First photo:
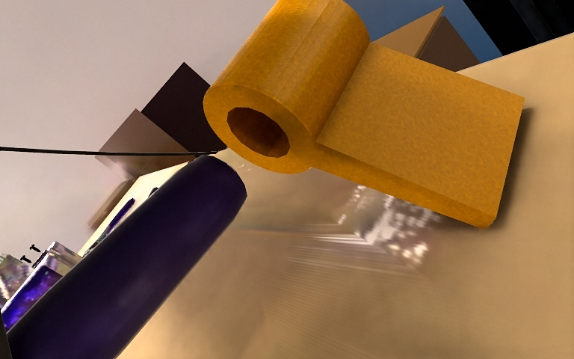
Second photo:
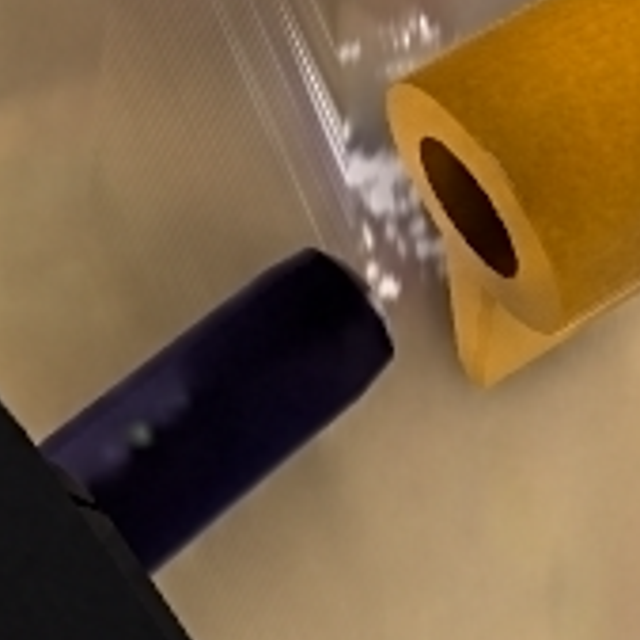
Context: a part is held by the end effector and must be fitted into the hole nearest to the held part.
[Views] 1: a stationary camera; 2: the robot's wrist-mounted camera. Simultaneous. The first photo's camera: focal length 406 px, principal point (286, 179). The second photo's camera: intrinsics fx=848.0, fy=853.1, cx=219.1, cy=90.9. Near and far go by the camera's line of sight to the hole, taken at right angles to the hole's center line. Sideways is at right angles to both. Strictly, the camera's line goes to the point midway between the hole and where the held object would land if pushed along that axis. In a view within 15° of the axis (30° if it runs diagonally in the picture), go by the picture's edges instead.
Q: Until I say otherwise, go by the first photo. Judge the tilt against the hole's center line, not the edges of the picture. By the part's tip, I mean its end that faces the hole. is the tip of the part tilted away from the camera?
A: yes
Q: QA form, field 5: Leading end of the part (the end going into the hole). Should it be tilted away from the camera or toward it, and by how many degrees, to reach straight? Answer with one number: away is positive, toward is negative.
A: -6.7°
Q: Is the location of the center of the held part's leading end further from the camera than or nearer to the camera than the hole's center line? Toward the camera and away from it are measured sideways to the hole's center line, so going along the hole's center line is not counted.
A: Nearer
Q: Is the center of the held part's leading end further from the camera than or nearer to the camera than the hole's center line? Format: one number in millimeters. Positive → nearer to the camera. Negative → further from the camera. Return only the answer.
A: 3
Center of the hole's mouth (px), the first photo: (257, 133)
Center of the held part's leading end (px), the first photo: (225, 175)
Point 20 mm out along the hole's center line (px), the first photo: (228, 178)
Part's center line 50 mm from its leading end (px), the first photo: (101, 307)
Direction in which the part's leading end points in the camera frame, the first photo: [0.51, -0.64, 0.57]
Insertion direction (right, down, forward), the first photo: [0.43, -0.77, 0.46]
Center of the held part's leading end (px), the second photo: (360, 293)
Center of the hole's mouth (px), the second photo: (465, 206)
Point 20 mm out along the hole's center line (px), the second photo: (353, 273)
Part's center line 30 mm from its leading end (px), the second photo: (194, 423)
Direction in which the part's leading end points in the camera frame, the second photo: [0.81, -0.53, 0.27]
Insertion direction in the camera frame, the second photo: [0.87, -0.48, 0.10]
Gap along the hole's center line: 21 mm
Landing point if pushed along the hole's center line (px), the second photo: (479, 222)
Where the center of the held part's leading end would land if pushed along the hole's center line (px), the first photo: (256, 127)
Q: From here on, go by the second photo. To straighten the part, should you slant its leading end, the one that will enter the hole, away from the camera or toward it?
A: toward
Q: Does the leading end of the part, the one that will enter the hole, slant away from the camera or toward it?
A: away
